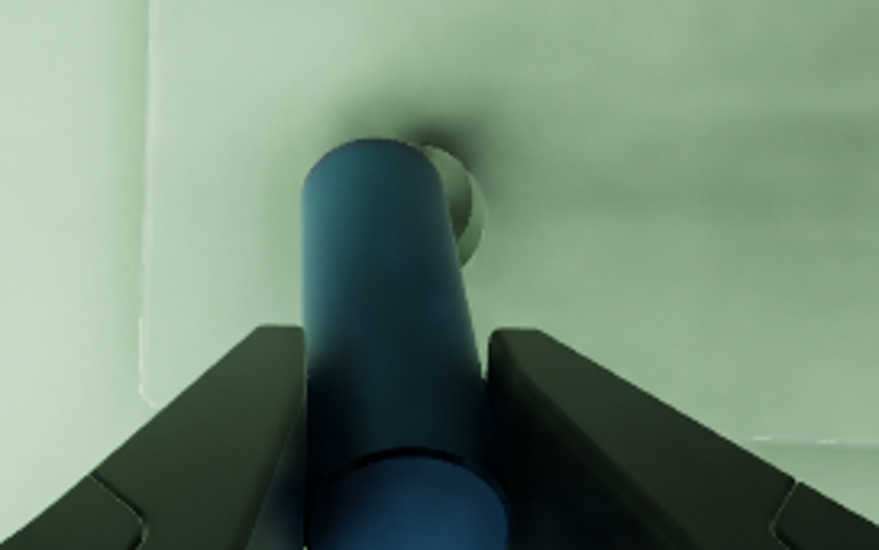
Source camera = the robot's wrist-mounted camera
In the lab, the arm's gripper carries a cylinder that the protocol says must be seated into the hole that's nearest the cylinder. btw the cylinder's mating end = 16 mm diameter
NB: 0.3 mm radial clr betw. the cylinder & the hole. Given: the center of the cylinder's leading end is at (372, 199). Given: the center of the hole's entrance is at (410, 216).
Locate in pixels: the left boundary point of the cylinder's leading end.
(300, 200)
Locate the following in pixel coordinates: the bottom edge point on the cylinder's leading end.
(370, 260)
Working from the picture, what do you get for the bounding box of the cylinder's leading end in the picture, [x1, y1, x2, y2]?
[300, 135, 444, 260]
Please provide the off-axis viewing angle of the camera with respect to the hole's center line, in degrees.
9°
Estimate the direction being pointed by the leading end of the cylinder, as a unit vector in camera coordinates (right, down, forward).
[-0.02, -0.45, 0.89]
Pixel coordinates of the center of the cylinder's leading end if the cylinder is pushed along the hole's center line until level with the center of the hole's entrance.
(372, 193)
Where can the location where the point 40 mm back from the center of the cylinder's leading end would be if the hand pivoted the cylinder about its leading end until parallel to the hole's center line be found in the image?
(379, 269)
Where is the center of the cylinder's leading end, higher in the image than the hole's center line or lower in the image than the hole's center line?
Higher
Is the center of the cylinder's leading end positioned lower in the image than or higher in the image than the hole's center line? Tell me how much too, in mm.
Higher, 3 mm
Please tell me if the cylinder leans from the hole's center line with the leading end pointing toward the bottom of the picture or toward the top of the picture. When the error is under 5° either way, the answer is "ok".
Up
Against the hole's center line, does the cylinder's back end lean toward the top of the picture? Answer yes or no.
No
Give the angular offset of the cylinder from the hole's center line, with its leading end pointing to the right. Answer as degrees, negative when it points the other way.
-2
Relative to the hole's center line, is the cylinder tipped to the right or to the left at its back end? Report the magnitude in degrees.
Right, 2°
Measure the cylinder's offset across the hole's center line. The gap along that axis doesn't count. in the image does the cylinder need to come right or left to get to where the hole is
right
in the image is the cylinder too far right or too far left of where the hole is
too far left
